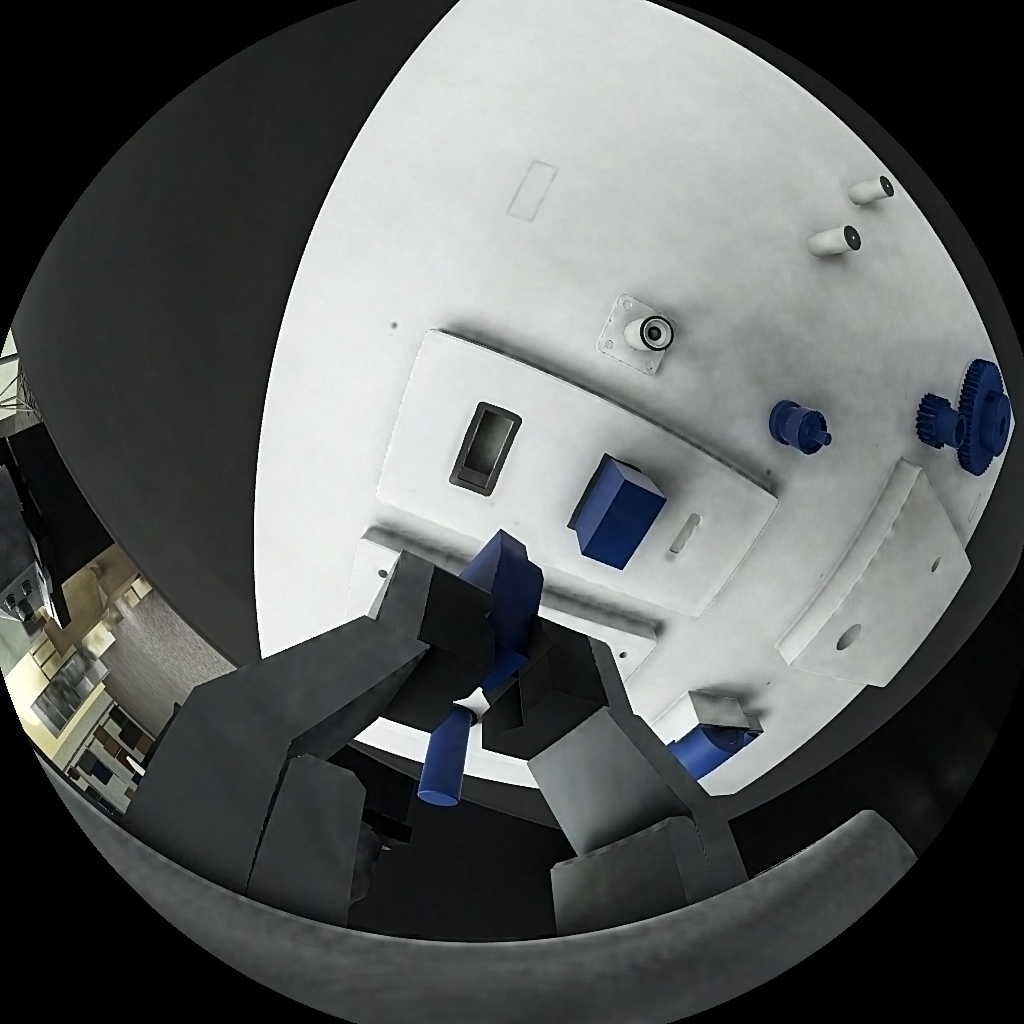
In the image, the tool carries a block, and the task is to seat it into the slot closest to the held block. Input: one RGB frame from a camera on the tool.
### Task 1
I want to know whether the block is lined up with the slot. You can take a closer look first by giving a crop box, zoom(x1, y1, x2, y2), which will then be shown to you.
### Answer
zoom(400, 370, 700, 670)
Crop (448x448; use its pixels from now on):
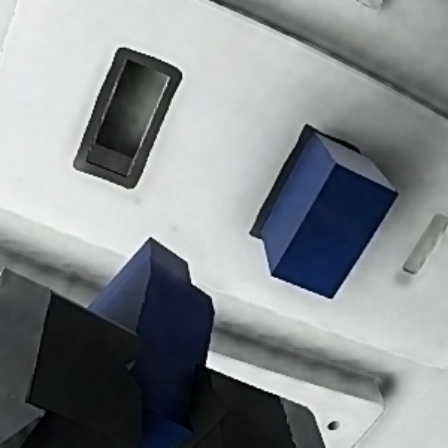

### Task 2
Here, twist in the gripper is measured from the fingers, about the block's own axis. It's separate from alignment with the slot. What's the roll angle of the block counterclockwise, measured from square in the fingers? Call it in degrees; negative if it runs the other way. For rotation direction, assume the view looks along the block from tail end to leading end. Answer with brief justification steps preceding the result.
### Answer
Across its leading end, its midline runs from (108,284) to (145,308)
Square in the fingers, that would run from (106,286) to (147,306)
So it's rolled about 7° clockwise
=> -7

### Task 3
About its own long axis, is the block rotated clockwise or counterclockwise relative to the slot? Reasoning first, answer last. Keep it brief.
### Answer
Across its leading end, its midline runs from (108,284) to (145,308)
Matched to the slot, that would run from (104,289) to (149,303)
So it's rolled about 17° clockwise
=> clockwise

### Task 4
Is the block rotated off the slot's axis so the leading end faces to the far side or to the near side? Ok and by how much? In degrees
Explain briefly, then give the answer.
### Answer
If it were straight, the block would be seen about 35° from end-on
It's seen about 33° from end-on
Its tail end leans 35 - 33 = 2° to the near side, so its leading end points to the far side
=> far side, 2°

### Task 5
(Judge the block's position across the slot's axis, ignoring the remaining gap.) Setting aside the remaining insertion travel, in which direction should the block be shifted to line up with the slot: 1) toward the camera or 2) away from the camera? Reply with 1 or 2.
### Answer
1

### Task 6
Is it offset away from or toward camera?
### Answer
Away
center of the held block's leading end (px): (127,296)
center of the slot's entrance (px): (126,119)
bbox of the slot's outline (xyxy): [84, 57, 171, 178]
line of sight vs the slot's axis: 17°
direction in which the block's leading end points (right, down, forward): [-0.06, -0.41, 0.91]
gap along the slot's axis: 28.9 mm
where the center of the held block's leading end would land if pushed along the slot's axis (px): (144,209)
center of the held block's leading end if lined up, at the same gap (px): (100,181)
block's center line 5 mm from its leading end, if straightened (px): (123,317)
